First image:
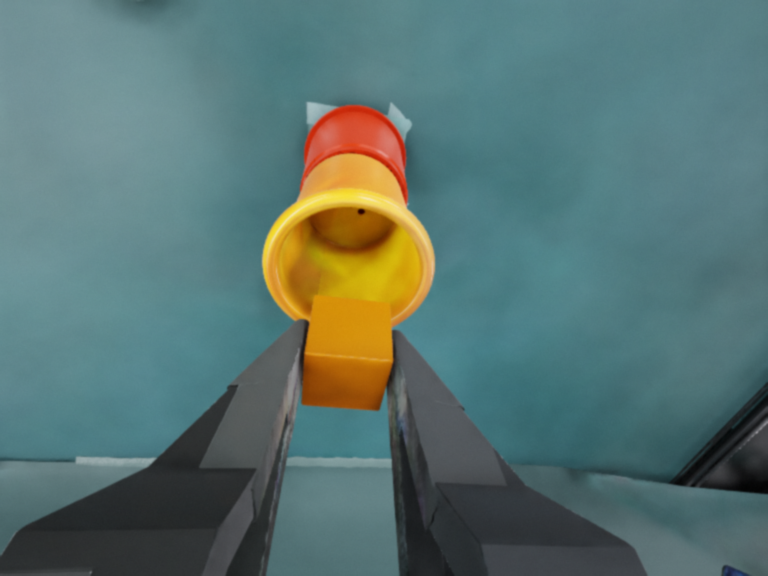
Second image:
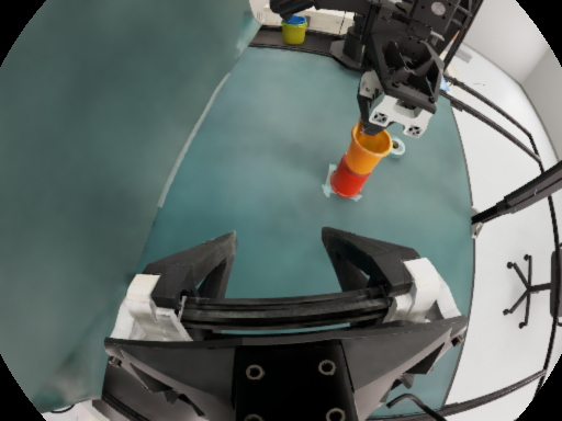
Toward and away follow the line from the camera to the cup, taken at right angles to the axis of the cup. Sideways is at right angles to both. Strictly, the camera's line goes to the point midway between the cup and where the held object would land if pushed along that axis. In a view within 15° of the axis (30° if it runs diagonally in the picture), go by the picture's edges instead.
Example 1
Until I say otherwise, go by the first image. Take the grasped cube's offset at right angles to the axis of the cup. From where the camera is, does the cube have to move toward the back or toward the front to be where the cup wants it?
front

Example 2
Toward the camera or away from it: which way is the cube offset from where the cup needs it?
Away

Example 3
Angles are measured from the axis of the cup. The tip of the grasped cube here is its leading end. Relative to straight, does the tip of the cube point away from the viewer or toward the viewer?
toward
